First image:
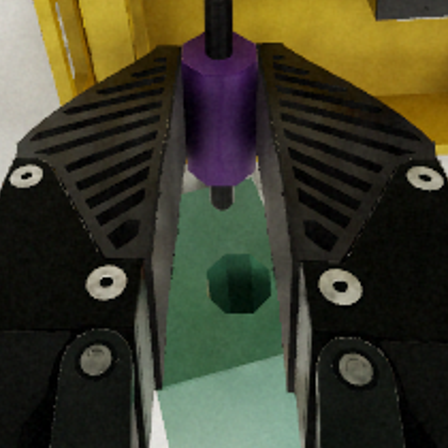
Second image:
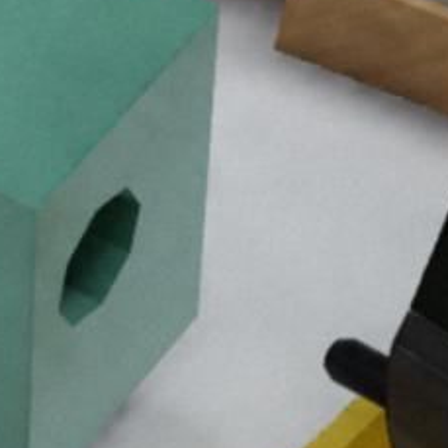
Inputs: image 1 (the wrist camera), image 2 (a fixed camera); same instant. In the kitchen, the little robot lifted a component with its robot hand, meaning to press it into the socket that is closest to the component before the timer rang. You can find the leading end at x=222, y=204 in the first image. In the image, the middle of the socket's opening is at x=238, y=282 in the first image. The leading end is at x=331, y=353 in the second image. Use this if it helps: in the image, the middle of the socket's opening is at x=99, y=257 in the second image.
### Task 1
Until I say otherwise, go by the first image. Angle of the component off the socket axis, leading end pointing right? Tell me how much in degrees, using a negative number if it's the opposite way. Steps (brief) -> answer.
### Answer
Leading end at x=222, y=204
50 mm back along its center line: x=218, y=40
If it were straight, that would be at x=206, y=42
The difference has a component of 12.8 px right
At about 4.73 px/mm, that's 12.8 / 4.73 = 2.7 mm
Its tail end leans asin(2.7 / 50) = 3° that way, so its leading end points left
So: -3
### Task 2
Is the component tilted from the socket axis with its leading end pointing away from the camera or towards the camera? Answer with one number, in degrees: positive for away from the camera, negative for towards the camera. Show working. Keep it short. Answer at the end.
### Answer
If it were straight, the component would be seen about 40° from end-on
It's seen about 41° from end-on
Its tail end leans 41 - 40 = 1° away from the camera, so its leading end points towards the camera
So: -1
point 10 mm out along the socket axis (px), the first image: x=236, y=259
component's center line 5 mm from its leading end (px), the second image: x=365, y=371
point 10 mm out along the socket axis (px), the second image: x=167, y=290
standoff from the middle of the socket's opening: 32.1 mm
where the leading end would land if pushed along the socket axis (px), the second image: x=109, y=246
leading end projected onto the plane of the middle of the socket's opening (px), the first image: x=229, y=284
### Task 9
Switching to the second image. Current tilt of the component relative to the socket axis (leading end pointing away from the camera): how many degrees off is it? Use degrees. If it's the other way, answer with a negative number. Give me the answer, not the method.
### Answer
+2
